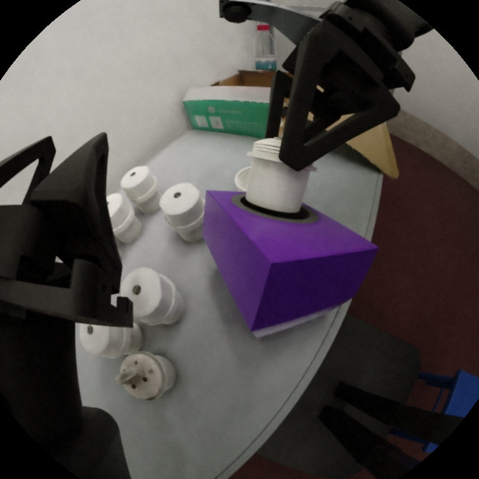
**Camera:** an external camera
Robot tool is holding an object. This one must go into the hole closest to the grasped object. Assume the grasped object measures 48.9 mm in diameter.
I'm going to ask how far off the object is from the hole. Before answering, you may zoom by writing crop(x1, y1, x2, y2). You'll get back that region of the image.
crop(200, 120, 330, 250)
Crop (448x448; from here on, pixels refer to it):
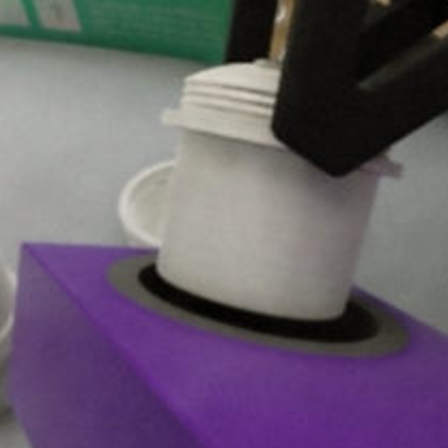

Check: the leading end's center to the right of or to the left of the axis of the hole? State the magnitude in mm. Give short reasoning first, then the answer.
Leading end at (250, 288), hole at (260, 295)
Gap along the axis ≈ 1.2 mm
Pushed straight in, it lands at (248, 294)
Its miss has a component of 11.4 px to the left
Scale that way ≈ 4.76 px/mm
Offset = 11.4 / 4.76 = 2.4 mm
Answer: Left, 2.4 mm

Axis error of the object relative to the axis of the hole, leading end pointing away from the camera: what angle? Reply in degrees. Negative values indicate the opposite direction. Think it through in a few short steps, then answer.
If it were straight, the object would be seen about 76° from end-on
It's seen about 78° from end-on
Its tail end leans 78 - 76 = 2° further from the camera, so its leading end points nearer to the camera
Answer: -2

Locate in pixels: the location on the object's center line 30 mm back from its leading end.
(281, 149)

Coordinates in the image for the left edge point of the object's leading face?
(157, 267)

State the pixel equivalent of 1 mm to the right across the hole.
4.7

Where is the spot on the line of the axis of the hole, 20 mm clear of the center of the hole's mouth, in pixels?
(280, 204)

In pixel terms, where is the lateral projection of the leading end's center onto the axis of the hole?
(261, 290)
